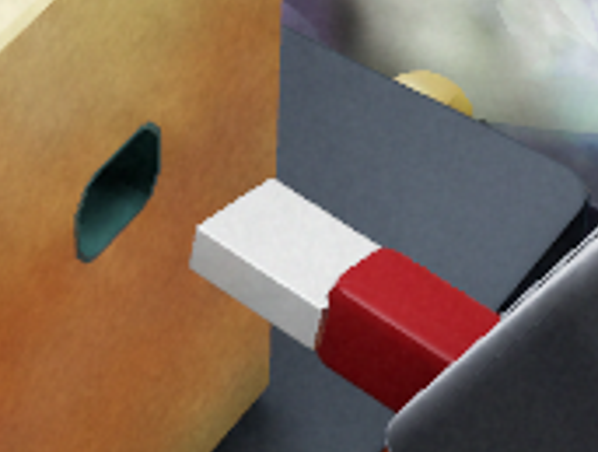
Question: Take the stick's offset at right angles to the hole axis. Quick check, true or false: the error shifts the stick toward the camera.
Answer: True

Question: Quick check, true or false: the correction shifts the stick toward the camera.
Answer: False

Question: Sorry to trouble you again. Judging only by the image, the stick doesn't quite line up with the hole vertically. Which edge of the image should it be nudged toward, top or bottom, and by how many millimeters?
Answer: Bottom, 1.8 mm

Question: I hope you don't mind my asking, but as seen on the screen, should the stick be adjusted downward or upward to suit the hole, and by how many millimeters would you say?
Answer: Downward, 1.8 mm

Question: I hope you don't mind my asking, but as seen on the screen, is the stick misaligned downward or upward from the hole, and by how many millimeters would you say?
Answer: Upward, 1.8 mm

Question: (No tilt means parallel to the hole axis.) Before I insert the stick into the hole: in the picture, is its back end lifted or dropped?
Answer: Dropped

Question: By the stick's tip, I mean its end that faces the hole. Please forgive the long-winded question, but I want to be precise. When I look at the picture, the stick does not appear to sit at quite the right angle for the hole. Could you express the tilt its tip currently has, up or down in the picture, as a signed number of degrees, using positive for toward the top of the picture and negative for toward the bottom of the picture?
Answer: +5°

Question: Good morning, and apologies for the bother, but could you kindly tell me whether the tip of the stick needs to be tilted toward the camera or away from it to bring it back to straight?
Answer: Toward

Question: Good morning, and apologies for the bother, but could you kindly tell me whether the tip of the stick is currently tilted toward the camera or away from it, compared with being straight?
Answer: Away
